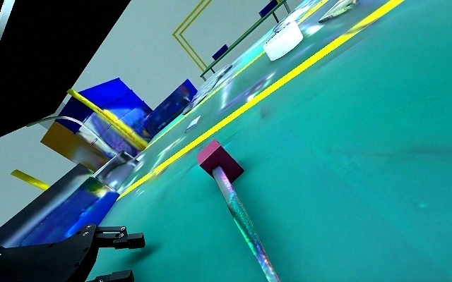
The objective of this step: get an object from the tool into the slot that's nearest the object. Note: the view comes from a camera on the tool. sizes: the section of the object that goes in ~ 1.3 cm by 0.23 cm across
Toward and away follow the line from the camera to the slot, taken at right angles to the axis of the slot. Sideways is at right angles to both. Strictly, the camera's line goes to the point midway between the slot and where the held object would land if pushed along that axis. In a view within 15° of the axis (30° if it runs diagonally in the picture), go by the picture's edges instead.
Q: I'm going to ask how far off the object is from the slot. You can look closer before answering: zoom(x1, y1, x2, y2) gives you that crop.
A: zoom(170, 110, 270, 210)
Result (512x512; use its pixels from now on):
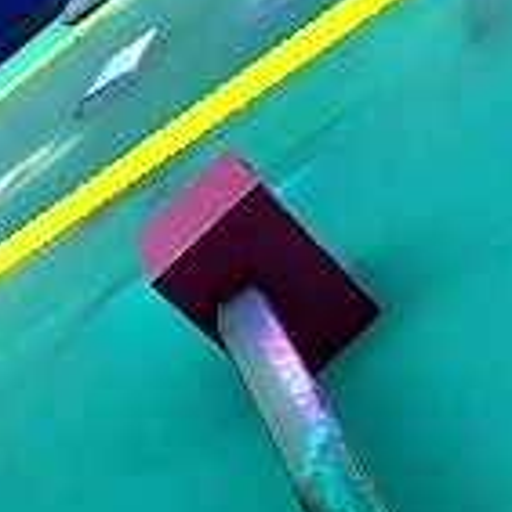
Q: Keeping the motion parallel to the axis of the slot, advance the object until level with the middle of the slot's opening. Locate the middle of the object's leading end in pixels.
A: [232, 295]
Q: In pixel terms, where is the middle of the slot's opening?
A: [230, 290]
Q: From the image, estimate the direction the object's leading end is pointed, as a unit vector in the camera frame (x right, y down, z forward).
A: [-0.30, -0.32, 0.90]
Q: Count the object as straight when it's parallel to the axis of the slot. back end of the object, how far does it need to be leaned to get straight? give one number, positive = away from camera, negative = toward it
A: -2°
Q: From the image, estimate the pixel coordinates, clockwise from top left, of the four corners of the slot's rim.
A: [202, 306], [248, 264], [258, 273], [213, 316]
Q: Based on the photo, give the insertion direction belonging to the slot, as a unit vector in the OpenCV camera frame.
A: [-0.28, -0.28, 0.92]
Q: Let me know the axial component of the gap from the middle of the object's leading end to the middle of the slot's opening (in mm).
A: 1
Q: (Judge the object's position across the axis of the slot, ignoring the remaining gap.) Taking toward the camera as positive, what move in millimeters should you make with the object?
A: 2 mm
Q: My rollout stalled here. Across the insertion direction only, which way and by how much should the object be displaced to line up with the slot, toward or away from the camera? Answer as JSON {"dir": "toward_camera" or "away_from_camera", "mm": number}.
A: {"dir": "toward_camera", "mm": 2}
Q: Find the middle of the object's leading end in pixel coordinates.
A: [233, 298]
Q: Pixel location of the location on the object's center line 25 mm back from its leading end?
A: [263, 355]
